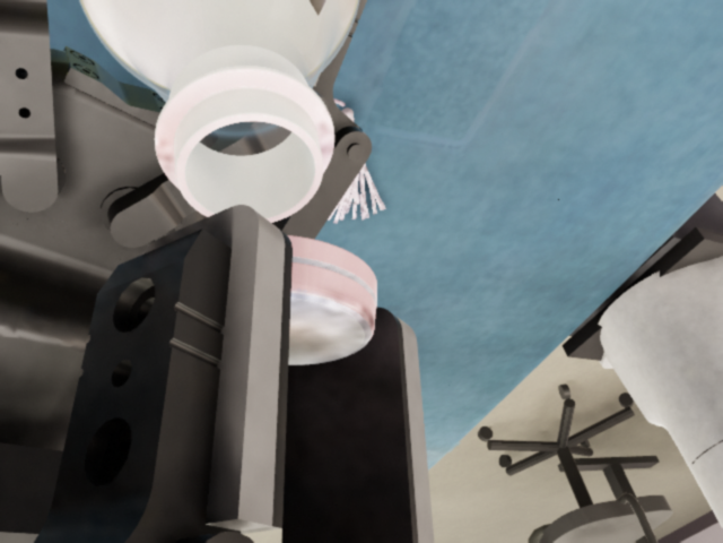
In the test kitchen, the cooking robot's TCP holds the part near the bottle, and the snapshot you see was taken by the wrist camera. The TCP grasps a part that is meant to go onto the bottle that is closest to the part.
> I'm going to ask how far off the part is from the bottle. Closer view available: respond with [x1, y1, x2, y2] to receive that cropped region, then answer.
[20, 60, 380, 420]
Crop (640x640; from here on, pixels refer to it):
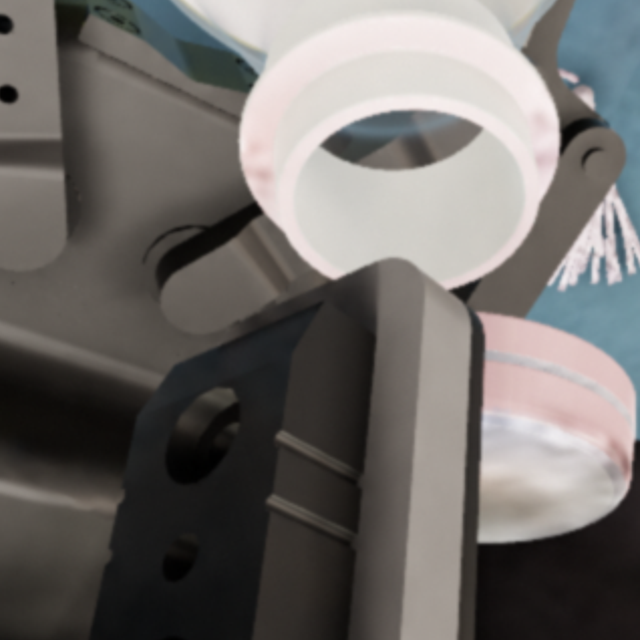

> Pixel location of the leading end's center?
(472, 397)

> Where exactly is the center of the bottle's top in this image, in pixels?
(412, 205)

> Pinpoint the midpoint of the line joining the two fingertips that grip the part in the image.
(477, 476)

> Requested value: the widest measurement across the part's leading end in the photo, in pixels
332 px

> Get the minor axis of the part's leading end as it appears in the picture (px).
154 px

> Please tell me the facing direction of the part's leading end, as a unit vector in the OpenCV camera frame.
[0.02, -0.87, 0.49]

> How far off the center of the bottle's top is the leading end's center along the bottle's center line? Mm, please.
21.3 mm

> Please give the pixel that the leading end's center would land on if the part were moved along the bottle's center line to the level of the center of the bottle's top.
(444, 230)

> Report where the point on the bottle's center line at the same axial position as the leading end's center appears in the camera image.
(436, 374)

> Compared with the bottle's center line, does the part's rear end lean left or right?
Left

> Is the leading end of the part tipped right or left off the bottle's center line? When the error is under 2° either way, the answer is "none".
Right

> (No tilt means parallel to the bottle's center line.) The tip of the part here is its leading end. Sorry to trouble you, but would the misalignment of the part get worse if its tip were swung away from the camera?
No

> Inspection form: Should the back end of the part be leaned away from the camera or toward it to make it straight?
The back end should be leaned 11° toward the camera.

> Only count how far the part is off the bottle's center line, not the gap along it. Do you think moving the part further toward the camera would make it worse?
No

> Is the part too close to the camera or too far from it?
Too far
